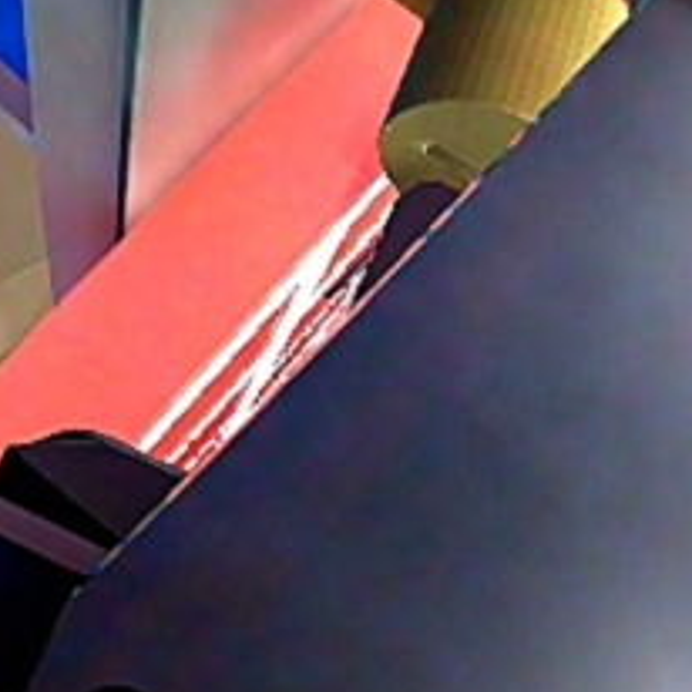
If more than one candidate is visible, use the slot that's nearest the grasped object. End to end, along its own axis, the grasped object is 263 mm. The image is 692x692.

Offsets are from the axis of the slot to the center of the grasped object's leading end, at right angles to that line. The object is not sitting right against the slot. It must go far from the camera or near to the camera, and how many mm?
Near to the camera, by 2 mm.

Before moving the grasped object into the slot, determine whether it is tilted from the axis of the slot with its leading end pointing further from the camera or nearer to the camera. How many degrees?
Further, 1°

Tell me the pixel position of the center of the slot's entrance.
(483, 177)

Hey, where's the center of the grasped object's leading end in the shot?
(462, 196)

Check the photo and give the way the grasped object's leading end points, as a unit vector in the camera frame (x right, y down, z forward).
[0.33, -0.79, 0.52]

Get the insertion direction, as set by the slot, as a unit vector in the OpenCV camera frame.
[0.34, -0.79, 0.50]
